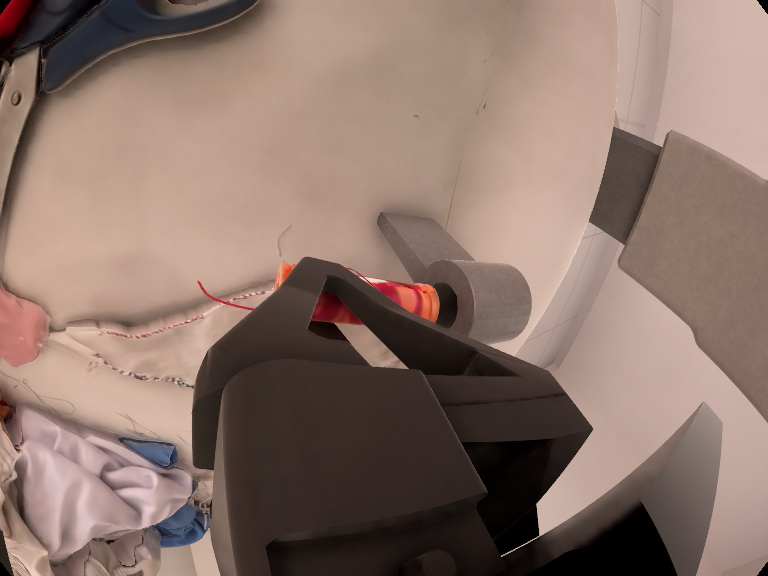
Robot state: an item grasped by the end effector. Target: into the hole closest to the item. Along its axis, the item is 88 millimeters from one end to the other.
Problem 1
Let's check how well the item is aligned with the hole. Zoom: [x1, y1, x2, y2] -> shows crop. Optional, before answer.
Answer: [280, 210, 500, 430]
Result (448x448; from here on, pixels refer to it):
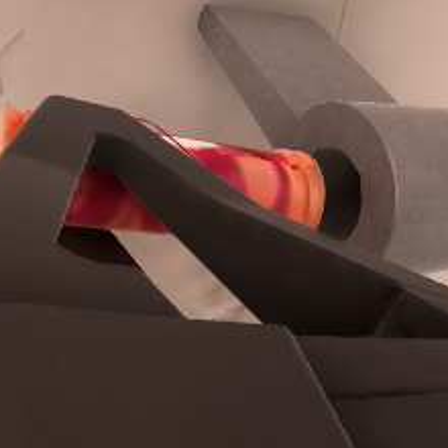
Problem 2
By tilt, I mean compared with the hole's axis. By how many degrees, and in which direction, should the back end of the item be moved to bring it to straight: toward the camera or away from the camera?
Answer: 3°, toward the camera
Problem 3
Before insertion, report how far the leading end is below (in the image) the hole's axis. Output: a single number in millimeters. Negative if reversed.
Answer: +1
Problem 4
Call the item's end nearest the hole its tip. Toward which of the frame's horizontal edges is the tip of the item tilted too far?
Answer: Toward the bottom edge
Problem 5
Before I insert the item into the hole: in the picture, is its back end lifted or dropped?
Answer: Lifted
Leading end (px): (299, 200)
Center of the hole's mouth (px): (328, 195)
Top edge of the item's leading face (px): (302, 152)
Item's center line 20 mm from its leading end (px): (209, 189)
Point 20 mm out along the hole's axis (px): (247, 200)
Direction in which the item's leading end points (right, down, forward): [0.89, 0.13, 0.44]
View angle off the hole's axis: 50°
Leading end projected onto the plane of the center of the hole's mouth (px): (327, 198)
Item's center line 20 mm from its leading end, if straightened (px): (212, 204)
